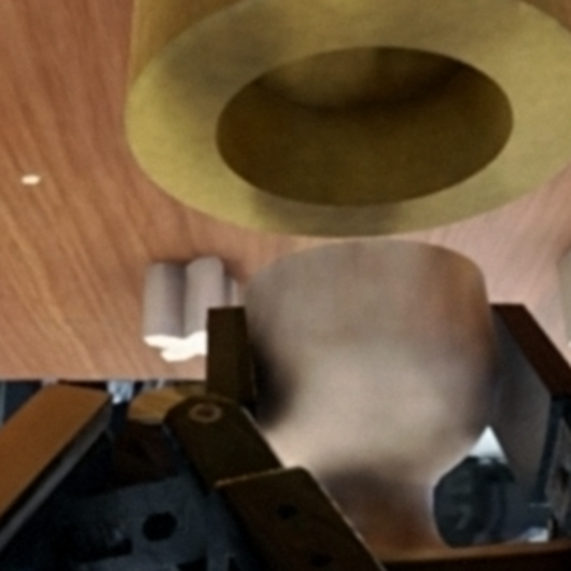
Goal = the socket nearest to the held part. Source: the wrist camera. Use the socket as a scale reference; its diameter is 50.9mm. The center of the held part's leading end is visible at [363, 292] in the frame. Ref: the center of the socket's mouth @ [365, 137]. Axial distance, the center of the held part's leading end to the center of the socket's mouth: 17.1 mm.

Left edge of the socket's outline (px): [217, 149]
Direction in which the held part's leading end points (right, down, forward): [-0.01, -0.90, 0.44]
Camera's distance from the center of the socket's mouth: 15.6 cm
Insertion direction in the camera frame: [0.00, -0.91, 0.42]
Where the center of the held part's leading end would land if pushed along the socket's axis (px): [358, 212]
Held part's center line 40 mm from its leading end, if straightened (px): [374, 503]
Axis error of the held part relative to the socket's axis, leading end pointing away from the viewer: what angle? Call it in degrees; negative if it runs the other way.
1
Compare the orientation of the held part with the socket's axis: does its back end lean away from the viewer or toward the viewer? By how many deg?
Toward, 1 degree
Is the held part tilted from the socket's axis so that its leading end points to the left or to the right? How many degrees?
Left, 1 degree
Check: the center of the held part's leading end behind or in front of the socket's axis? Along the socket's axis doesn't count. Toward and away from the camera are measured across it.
Behind
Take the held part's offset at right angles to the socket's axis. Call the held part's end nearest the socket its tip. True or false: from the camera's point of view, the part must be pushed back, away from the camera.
False
